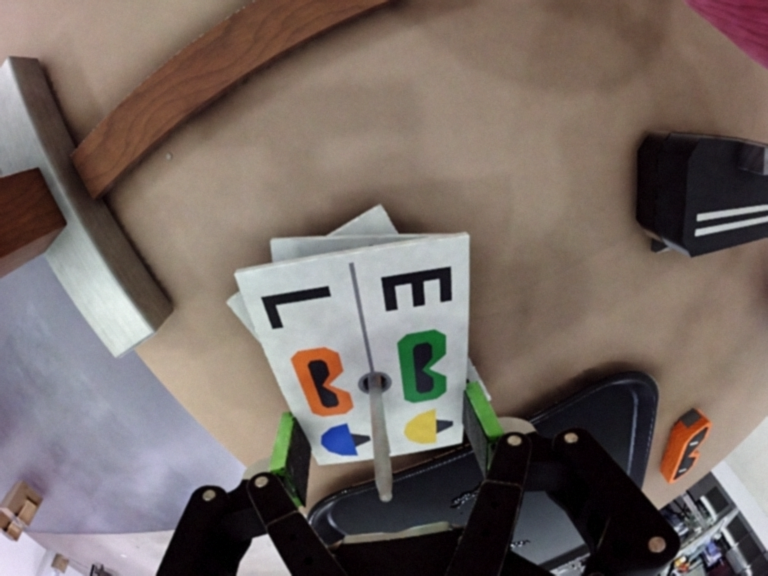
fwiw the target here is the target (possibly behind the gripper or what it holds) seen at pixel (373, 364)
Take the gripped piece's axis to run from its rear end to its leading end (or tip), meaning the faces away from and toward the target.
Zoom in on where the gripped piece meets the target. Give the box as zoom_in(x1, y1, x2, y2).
zoom_in(90, 116, 550, 576)
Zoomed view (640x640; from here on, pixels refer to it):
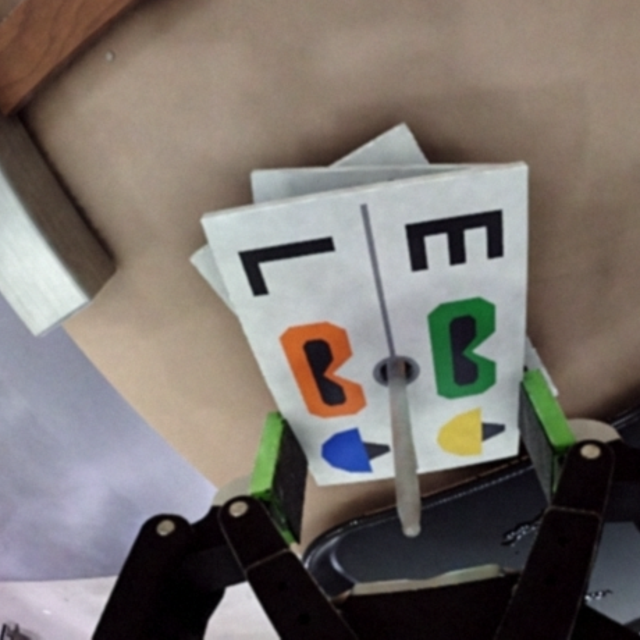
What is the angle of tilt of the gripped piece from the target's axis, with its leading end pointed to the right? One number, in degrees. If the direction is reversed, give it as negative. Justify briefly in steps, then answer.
Leading end at (395, 363)
10 mm back along its center line: (398, 390)
If it were straight, that would be at (397, 387)
The difference has a component of 0.9 px to the right
At about 3.82 px/mm, that's 0.9 / 3.82 = 0.2 mm
Its rear end leans asin(0.2 / 10) = 1° that way, so its leading end points to the left
Final answer: -1
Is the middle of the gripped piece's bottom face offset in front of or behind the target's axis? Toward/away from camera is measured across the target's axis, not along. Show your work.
Leading end at (395, 363), target at (393, 346)
Gap along the axis ≈ 12.2 mm
Pushed straight on, it lands at (393, 338)
Its miss has a component of 7.8 px toward the viewer
Scale that way ≈ 2.66 px/mm
Offset = 7.8 / 2.66 = 2.9 mm
Final answer: in front
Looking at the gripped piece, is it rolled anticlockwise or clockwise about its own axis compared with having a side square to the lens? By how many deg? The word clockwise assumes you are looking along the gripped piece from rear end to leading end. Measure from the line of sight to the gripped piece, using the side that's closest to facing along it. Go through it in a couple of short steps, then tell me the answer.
Across its leading end, its midline runs from (270, 380) to (521, 341)
Square to the camera, that would run from (268, 376) to (521, 346)
So it's rolled about 3° anticlockwise
Final answer: anticlockwise, 3 deg
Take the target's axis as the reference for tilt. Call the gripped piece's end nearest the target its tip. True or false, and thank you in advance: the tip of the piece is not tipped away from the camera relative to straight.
True
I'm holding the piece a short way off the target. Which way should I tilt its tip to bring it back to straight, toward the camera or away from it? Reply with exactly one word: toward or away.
away
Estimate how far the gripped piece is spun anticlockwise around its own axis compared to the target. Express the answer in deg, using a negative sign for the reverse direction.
8
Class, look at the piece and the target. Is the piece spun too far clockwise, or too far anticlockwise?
anticlockwise
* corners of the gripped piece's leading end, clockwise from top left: (203, 212), (523, 160), (515, 447), (318, 478)
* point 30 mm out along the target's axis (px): (400, 416)
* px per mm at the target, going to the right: 3.3
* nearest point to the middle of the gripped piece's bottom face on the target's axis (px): (396, 371)
